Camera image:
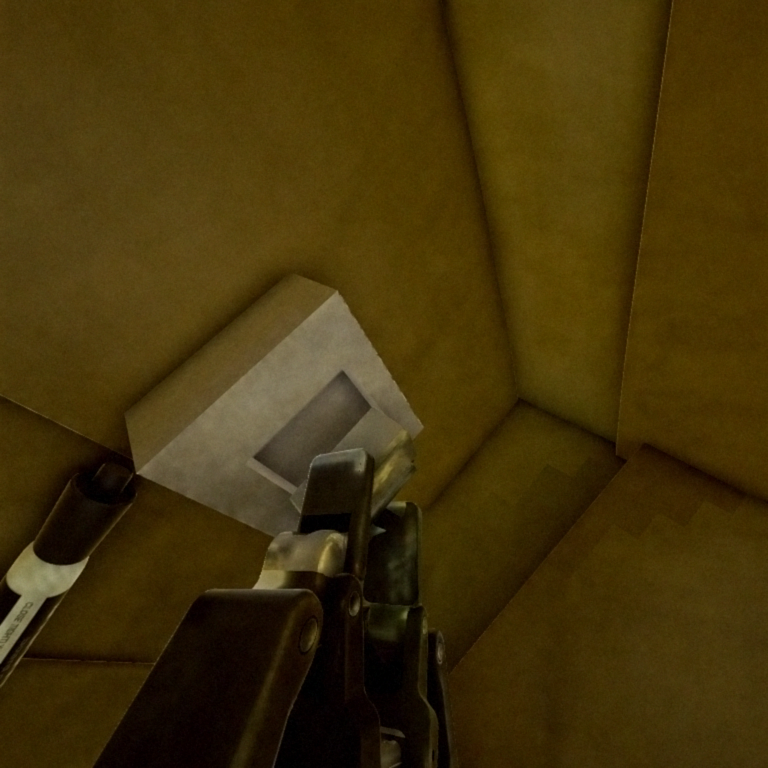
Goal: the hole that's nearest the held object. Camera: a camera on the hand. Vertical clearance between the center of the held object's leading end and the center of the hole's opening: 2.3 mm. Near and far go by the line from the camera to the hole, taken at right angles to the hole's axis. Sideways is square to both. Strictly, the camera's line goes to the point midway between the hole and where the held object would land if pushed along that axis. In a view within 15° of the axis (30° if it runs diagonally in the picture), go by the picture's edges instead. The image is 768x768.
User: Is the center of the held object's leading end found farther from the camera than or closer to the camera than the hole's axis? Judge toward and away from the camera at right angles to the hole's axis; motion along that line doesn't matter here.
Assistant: farther
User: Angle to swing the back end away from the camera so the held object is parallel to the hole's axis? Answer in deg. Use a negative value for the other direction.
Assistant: -1
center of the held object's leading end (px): (357, 473)
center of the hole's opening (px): (332, 444)
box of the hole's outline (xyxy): [244, 363, 396, 512]
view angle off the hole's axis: 46°
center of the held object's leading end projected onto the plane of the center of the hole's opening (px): (354, 470)
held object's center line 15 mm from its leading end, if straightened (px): (380, 496)
